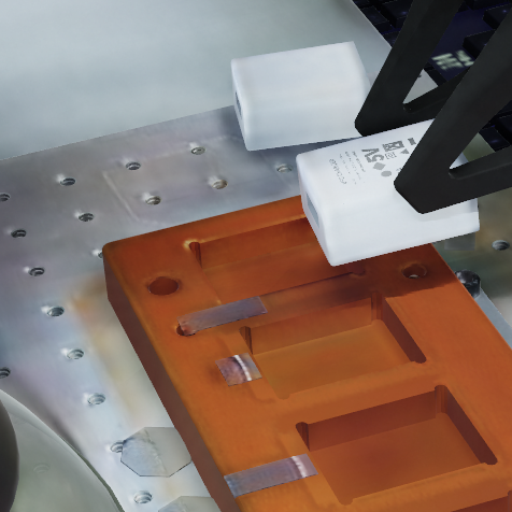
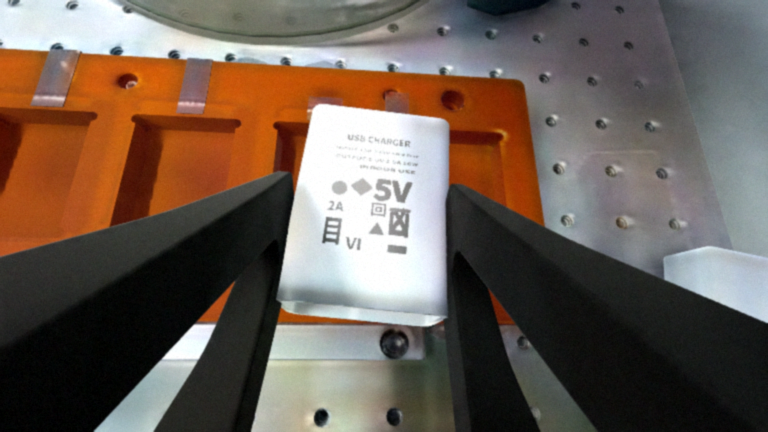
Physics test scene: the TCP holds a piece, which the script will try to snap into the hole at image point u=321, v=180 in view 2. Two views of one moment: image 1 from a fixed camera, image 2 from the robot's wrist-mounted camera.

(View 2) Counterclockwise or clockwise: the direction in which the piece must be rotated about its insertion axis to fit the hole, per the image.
counterclockwise

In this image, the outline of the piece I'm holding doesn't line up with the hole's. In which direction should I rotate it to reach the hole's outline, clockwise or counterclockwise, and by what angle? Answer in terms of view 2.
Counterclockwise, 5°.

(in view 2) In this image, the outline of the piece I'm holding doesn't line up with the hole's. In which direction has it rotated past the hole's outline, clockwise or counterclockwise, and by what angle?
Clockwise, 5°.

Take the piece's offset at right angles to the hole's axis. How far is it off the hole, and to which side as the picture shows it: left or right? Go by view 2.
13.3 mm to the right

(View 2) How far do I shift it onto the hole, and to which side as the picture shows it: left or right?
13.3 mm to the left

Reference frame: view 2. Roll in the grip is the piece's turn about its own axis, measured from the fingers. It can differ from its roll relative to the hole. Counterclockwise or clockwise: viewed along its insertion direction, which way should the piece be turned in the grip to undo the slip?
It should be turned counterclockwise in the grip.

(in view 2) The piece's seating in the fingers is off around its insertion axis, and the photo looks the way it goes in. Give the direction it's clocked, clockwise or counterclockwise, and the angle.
clockwise, 2°

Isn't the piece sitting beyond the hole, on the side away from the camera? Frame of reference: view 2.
No

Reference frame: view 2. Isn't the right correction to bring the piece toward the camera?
No

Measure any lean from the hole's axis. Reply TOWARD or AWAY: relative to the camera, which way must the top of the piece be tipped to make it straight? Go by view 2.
TOWARD

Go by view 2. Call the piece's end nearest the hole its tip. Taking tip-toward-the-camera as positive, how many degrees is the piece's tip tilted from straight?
3 degrees
